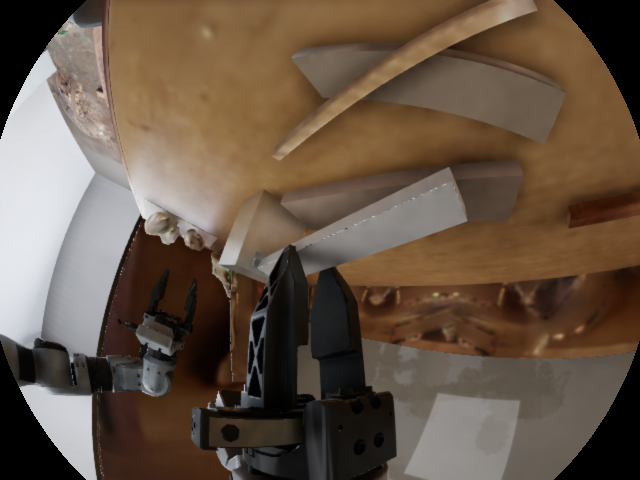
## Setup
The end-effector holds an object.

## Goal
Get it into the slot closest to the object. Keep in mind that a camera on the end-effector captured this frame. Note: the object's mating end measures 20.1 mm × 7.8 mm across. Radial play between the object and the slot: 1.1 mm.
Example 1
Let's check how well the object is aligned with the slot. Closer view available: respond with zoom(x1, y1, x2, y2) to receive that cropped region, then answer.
zoom(240, 210, 370, 340)
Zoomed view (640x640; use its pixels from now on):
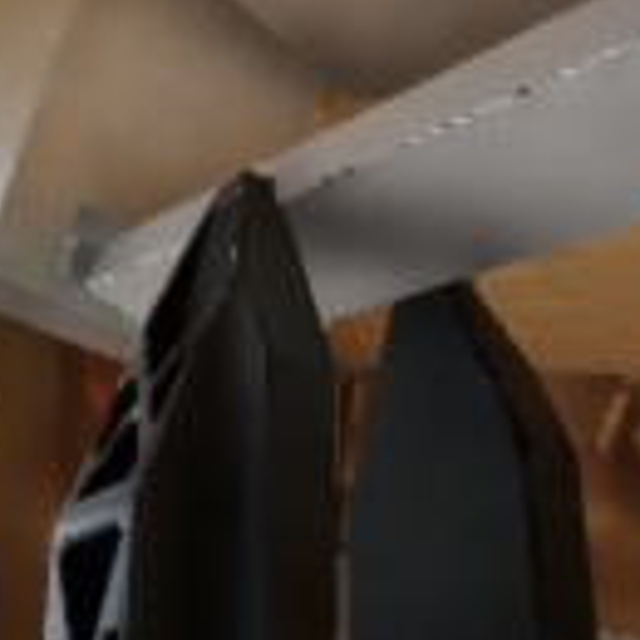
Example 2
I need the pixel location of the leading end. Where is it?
(151, 301)
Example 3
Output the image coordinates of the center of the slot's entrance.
(133, 265)
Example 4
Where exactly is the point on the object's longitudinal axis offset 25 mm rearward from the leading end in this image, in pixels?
(244, 267)
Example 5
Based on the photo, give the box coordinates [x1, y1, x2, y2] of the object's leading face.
[83, 242, 216, 359]
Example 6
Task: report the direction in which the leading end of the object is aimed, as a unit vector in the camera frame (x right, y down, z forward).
[-0.63, 0.28, 0.72]
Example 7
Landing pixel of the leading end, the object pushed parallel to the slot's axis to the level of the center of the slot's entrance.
(145, 301)
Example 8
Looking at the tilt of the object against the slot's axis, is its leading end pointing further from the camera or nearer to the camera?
further
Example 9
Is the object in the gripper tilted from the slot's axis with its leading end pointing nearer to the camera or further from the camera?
further
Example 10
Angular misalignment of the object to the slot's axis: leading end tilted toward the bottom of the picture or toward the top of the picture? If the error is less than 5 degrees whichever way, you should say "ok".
down
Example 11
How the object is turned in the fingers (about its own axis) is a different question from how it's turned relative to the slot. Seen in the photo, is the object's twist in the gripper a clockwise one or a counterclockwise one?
It's a clockwise twist.
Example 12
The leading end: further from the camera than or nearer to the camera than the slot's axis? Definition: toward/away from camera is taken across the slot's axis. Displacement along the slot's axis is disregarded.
further
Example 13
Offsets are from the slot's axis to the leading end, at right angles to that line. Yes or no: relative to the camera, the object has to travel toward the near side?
Yes
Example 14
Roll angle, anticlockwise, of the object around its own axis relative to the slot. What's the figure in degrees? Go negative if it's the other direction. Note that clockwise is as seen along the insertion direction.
-11
